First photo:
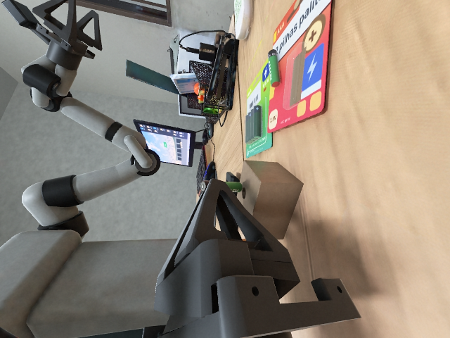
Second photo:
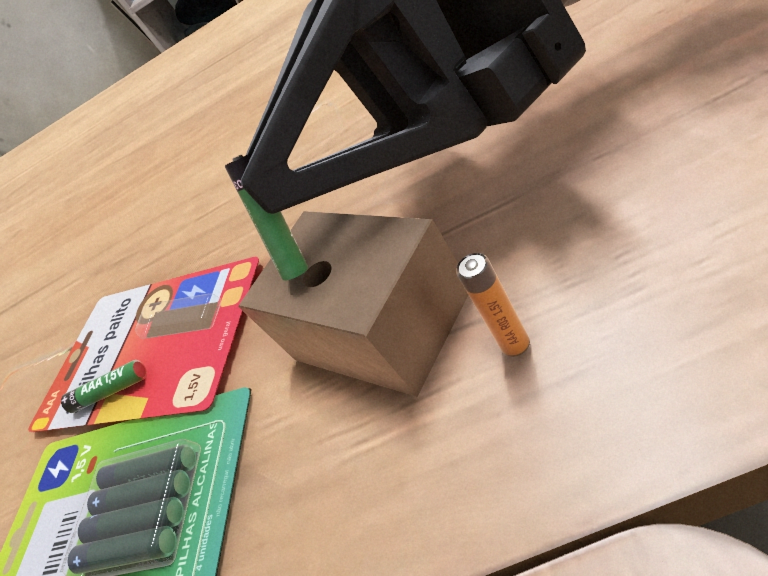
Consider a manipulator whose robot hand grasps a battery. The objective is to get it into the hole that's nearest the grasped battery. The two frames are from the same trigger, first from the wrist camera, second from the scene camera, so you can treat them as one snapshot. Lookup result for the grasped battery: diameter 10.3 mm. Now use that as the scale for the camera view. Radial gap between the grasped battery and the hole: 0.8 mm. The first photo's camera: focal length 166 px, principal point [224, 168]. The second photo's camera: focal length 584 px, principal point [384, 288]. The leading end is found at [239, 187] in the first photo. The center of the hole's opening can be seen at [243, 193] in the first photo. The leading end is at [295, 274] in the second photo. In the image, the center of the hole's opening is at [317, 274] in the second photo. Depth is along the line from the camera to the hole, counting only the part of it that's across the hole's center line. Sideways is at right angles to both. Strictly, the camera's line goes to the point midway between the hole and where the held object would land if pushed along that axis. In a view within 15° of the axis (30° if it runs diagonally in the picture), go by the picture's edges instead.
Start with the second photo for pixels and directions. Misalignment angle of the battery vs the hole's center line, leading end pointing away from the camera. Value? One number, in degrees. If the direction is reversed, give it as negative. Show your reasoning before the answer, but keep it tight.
If it were straight, the battery would be seen about 54° from end-on
It's seen about 77° from end-on
Its rear end leans 77 - 54 = 23° away from the camera, so its leading end points toward the camera
Answer: -23
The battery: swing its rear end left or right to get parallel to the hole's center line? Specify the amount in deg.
Left, 14 deg
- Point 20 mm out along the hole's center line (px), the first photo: [224, 192]
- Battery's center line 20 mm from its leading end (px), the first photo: [223, 186]
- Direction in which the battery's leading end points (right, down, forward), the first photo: [0.78, 0.09, 0.62]
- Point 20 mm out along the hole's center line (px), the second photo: [285, 237]
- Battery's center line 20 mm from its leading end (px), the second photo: [270, 223]
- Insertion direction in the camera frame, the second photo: [0.44, 0.60, 0.67]
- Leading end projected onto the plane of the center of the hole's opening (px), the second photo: [302, 282]
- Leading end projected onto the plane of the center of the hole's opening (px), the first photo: [243, 187]
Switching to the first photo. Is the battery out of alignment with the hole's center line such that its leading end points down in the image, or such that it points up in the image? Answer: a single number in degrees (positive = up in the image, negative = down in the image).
+1
